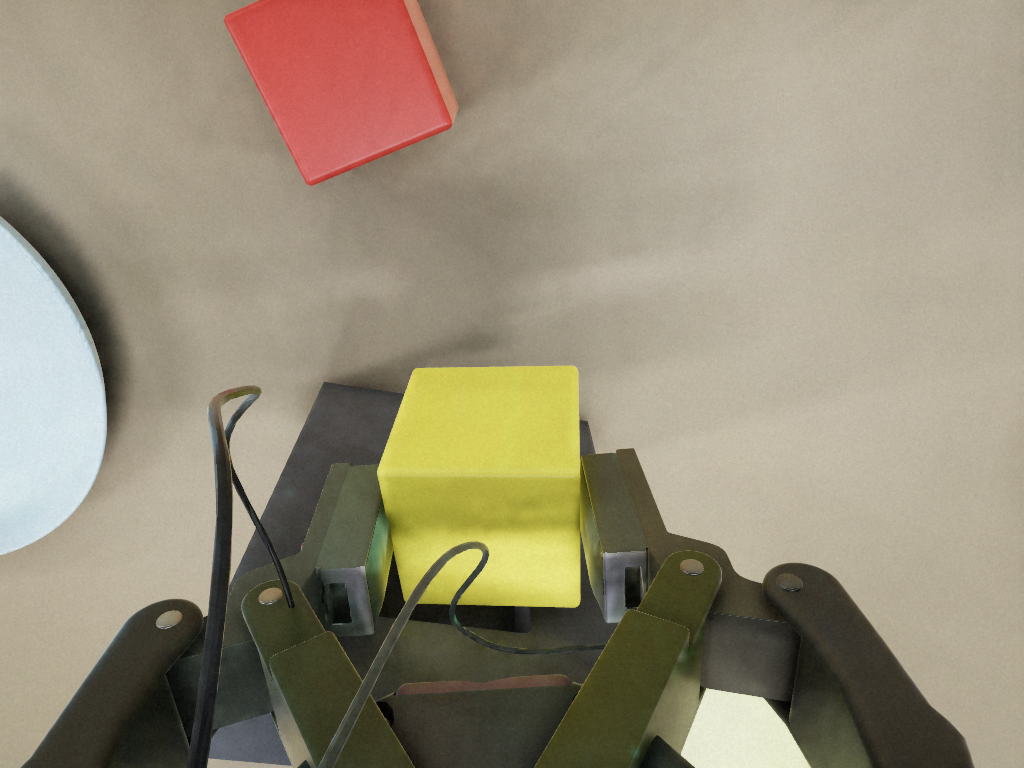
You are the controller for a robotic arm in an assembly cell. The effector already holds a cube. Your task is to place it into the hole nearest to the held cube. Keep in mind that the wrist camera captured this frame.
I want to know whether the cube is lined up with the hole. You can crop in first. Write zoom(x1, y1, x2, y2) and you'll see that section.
zoom(110, 228, 650, 768)
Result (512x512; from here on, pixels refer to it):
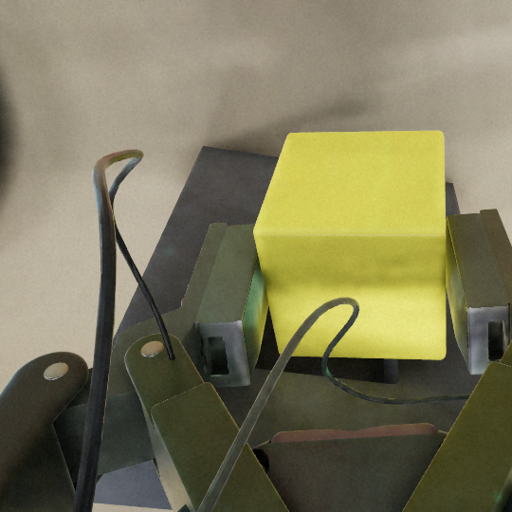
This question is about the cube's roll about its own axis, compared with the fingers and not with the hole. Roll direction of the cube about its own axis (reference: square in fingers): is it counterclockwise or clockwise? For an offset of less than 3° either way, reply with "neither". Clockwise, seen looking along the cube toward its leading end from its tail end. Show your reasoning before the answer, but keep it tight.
Across its leading end, its midline runs from (293, 298) to (445, 300)
Square in the fingers, that would run from (292, 304) to (444, 294)
So it's rolled about 6° clockwise
Answer: clockwise
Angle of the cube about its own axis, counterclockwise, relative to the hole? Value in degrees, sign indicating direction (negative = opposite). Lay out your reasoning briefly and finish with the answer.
Across its leading end, its midline runs from (293, 298) to (445, 300)
Matched to the hole, that would run from (292, 303) to (444, 294)
So it's rolled about 5° clockwise
Answer: -5
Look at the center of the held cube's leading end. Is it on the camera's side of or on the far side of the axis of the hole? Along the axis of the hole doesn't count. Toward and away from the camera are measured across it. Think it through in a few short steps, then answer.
Leading end at (368, 299), hole at (314, 312)
Gap along the axis ≈ 8.0 mm
Pushed straight in, it lands at (364, 318)
Its miss has a component of 4.2 px away from the camera
Scale that way ≈ 2.08 px/mm
Offset = 4.2 / 2.08 = 2.0 mm
Answer: far side
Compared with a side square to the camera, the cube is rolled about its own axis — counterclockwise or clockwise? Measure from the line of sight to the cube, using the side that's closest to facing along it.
clockwise
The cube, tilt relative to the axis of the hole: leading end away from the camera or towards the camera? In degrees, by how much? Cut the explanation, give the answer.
8° away
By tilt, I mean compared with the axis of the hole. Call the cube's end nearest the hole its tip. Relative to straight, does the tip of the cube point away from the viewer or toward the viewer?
away
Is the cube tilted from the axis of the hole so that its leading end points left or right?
right
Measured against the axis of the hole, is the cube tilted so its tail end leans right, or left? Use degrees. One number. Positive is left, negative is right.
13
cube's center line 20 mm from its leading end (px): (363, 252)
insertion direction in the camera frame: [-0.18, 0.88, 0.45]
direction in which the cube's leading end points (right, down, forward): [0.06, 0.83, 0.55]
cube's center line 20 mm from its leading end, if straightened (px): (379, 249)
